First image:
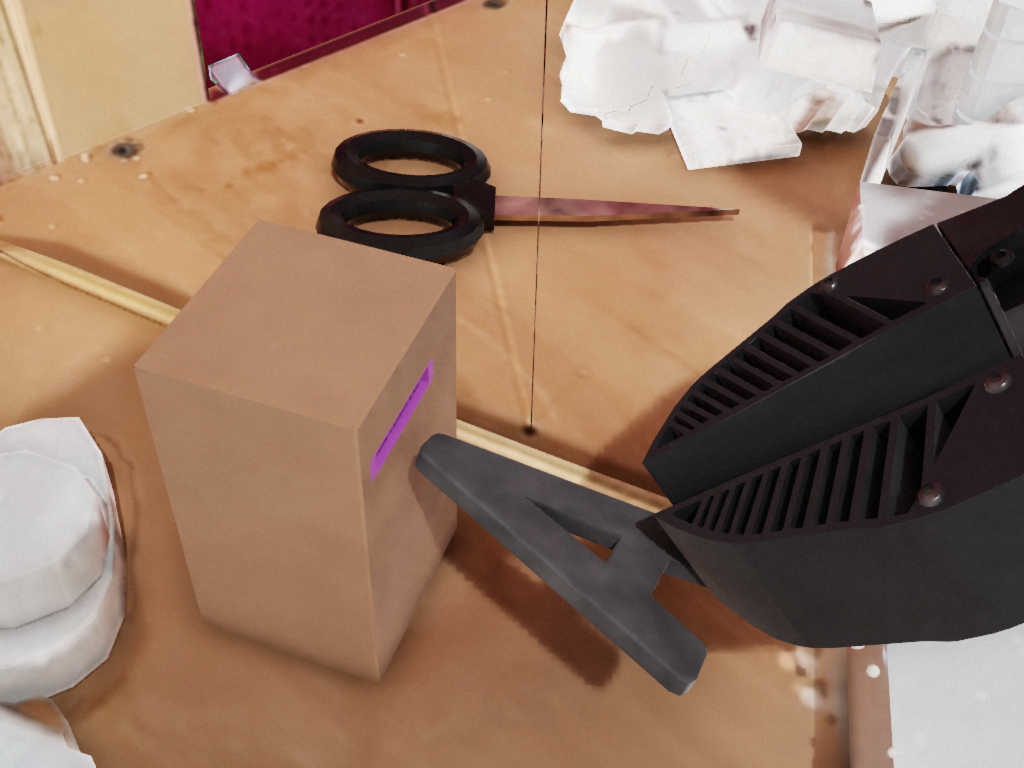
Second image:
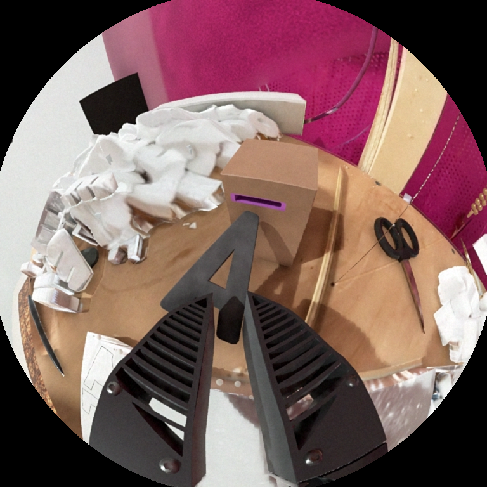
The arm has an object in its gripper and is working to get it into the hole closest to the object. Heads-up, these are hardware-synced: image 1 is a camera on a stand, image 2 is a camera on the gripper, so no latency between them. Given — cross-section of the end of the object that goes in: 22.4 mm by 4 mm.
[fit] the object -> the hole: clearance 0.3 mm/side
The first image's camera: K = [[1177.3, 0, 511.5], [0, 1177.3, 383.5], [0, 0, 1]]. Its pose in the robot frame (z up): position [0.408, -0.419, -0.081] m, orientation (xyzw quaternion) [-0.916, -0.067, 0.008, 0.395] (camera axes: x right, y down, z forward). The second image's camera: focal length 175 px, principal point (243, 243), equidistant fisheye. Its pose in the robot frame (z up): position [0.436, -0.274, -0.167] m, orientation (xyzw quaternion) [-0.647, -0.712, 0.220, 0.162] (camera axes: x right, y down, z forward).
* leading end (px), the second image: (252, 213)
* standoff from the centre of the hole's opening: 4.3 mm
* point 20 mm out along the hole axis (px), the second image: (244, 234)
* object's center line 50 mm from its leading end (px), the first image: (675, 595)
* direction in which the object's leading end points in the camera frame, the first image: [-0.86, -0.49, 0.17]
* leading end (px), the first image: (423, 447)
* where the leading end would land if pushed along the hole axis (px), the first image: (400, 440)
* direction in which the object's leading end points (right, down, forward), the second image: [0.43, -0.87, 0.26]
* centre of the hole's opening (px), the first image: (403, 418)
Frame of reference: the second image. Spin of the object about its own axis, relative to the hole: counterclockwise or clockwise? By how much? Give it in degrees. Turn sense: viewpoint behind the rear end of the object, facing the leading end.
clockwise, 15°
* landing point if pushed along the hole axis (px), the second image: (255, 207)
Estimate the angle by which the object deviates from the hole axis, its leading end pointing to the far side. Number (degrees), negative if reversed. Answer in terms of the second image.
-14
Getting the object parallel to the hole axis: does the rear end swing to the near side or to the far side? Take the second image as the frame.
near side
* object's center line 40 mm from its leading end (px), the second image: (214, 290)
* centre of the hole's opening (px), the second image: (257, 201)
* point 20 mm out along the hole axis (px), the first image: (511, 448)
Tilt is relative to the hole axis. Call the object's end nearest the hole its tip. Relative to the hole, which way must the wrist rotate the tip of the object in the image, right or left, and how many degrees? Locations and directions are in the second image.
Left, 5 degrees
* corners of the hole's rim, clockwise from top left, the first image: (428, 365), (428, 384), (376, 473), (374, 455)
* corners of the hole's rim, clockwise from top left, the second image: (234, 194), (281, 202), (280, 209), (235, 201)
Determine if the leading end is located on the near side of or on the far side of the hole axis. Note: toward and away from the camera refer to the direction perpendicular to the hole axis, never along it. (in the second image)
far side
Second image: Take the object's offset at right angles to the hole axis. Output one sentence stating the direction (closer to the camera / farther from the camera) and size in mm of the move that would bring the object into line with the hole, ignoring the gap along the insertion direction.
Move it 4.7 mm closer to the camera.
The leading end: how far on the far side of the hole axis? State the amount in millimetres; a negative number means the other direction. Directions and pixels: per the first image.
2.6
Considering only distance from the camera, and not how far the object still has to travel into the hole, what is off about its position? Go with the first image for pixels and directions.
It is too far from the camera
